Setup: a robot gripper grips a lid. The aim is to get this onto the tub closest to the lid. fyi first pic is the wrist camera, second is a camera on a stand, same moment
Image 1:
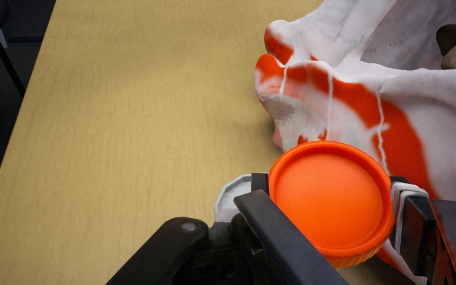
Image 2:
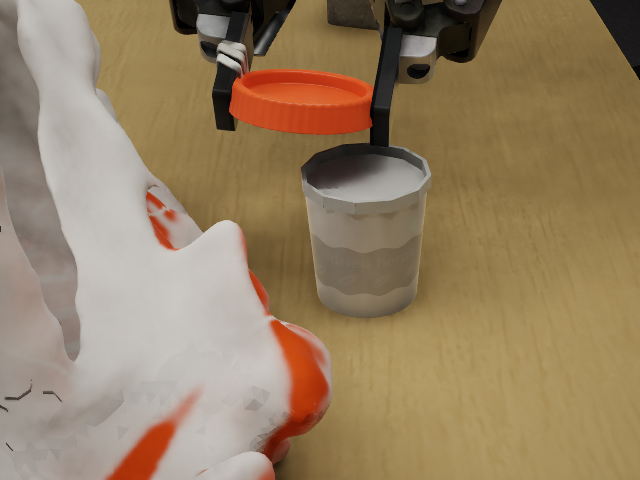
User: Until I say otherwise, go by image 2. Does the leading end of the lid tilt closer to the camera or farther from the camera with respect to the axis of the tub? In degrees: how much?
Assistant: 10° closer
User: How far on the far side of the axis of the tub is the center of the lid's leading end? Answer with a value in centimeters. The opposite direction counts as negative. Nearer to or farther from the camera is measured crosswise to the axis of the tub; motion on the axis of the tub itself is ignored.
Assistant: +1.07
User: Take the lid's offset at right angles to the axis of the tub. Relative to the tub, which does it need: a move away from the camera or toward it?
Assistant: toward
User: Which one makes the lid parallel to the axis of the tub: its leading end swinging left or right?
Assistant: right
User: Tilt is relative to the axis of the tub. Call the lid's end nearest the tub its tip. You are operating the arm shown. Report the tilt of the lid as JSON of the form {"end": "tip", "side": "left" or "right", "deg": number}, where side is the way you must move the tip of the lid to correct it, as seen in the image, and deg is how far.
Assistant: {"end": "tip", "side": "right", "deg": 6}
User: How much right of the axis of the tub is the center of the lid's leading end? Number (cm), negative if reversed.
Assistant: -2.11
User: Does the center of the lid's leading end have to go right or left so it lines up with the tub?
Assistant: right
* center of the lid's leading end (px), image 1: (326, 204)
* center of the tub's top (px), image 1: (265, 210)
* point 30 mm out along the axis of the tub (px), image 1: (274, 166)
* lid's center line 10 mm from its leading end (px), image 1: (330, 193)
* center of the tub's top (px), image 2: (365, 171)
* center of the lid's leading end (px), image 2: (302, 114)
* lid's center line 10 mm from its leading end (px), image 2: (305, 86)
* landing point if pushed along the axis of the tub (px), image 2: (304, 158)
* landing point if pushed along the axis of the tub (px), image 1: (317, 228)
